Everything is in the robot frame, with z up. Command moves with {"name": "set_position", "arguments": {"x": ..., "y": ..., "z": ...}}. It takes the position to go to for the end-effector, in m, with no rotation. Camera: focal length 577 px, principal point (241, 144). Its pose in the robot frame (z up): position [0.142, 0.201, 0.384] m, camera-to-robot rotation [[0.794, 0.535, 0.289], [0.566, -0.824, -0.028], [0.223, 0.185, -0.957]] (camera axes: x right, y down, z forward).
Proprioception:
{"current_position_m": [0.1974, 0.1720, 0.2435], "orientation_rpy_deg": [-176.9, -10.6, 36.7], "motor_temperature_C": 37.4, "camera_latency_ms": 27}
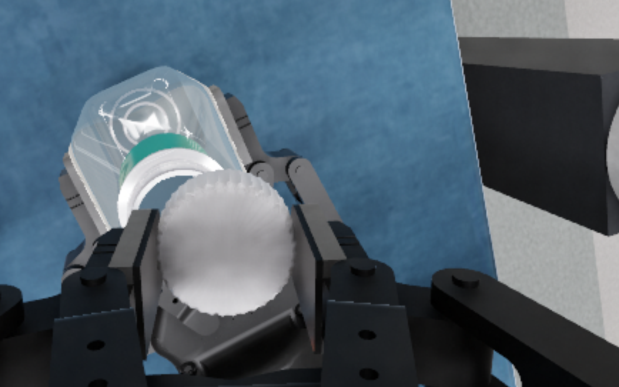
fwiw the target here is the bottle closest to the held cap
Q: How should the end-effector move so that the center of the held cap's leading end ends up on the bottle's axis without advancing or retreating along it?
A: {"name": "set_position", "arguments": {"x": 0.1895, "y": 0.1660, "z": 0.2435}}

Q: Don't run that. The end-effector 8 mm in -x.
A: {"name": "set_position", "arguments": {"x": 0.1894, "y": 0.1720, "z": 0.2435}}
